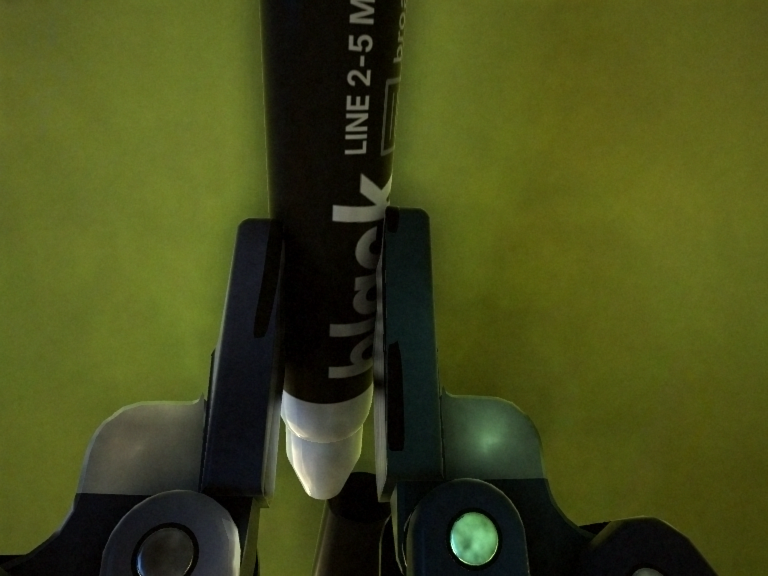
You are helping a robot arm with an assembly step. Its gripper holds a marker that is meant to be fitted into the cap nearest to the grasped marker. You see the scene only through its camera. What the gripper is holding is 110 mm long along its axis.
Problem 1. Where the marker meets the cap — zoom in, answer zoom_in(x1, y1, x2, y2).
zoom_in(160, 246, 490, 576)
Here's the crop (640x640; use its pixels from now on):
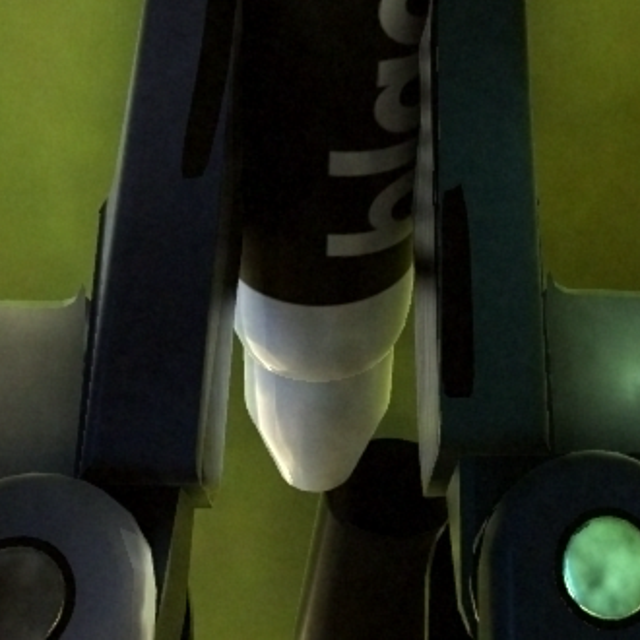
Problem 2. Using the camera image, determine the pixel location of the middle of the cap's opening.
(393, 486)
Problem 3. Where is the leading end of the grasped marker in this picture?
(316, 459)
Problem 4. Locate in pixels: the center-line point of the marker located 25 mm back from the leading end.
(321, 272)
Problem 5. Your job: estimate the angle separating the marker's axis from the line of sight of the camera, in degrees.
41
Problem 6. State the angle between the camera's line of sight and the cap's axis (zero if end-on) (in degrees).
47
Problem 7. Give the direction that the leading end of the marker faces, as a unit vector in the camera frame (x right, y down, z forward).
[-0.07, 0.87, 0.48]
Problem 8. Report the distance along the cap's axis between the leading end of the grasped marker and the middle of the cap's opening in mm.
5.1 mm
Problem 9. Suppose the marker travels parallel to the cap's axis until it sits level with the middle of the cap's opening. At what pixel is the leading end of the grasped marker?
(313, 498)
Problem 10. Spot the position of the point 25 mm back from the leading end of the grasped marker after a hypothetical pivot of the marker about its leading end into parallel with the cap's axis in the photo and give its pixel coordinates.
(335, 252)
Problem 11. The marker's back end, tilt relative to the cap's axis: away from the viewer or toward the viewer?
Toward
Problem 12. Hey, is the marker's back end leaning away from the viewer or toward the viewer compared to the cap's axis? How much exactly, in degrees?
8° toward
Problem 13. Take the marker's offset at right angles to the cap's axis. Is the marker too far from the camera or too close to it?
Too close to the camera, by 2.8 mm.
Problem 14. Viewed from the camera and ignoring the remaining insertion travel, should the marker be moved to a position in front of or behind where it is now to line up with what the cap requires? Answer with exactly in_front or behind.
behind
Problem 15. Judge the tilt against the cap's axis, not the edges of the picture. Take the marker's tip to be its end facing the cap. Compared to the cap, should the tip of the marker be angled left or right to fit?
Left.
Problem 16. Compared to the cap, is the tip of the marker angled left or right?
Right.
